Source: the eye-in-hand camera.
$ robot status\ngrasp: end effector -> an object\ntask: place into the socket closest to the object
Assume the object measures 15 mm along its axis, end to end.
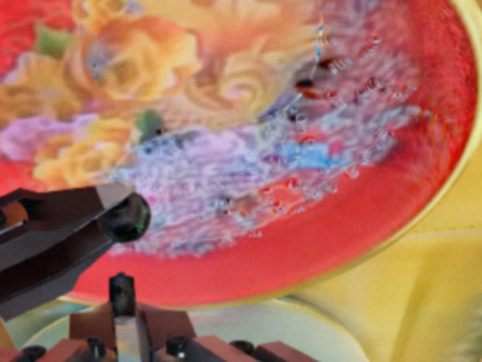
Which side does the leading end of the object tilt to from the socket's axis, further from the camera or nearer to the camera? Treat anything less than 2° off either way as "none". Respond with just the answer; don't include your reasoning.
Nearer

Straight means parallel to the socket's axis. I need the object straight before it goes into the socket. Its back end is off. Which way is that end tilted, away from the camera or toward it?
Away from the camera.

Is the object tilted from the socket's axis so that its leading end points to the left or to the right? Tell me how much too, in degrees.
1.0° left
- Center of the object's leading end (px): [121, 273]
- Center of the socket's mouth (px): [124, 233]
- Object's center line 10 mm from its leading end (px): [122, 303]
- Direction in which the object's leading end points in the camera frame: [-0.03, -0.88, 0.48]
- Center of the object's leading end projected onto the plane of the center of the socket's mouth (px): [119, 232]
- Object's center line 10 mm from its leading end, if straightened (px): [121, 300]
